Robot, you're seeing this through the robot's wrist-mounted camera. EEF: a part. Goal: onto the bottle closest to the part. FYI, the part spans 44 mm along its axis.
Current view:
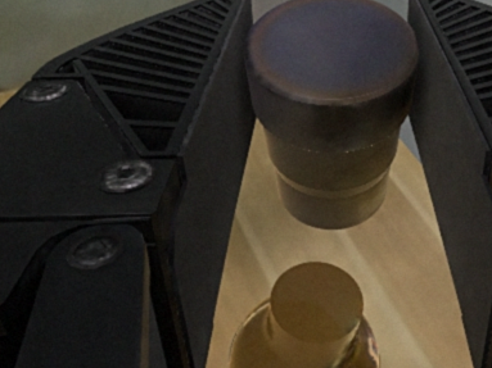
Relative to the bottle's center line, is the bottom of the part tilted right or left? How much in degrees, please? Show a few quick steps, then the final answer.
Bottom at (332, 184)
30 mm back along its center line: (330, 97)
If it were straight, that would be at (351, 84)
The difference has a component of 17.5 px left
At about 4.79 px/mm, that's 17.5 / 4.79 = 3.7 mm
Its rear end leans asin(3.7 / 30) = 7° that way, so its bottom points right
=> Right, 7°
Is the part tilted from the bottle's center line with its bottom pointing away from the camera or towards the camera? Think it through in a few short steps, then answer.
If it were straight, the part would be seen about 46° from end-on
It's seen about 36° from end-on
Its rear end leans 46 - 36 = 10° towards the camera, so its bottom points away from the camera
=> Away
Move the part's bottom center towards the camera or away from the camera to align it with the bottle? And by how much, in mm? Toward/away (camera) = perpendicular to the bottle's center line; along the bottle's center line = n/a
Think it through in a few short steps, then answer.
Bottom at (332, 184), bottle at (317, 299)
Gap along the axis ≈ 33.3 mm
Pushed straight on, it lands at (316, 267)
Its miss has a component of 31.1 px away from the camera
Scale that way ≈ 3.09 px/mm
Offset = 31.1 / 3.09 = 10.1 mm
=> Towards, 10.1 mm
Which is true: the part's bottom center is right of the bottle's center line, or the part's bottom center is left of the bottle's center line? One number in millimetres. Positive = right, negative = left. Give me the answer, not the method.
-1.9
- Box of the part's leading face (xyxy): [277, 143, 387, 230]
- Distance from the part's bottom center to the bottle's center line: 10.2 mm
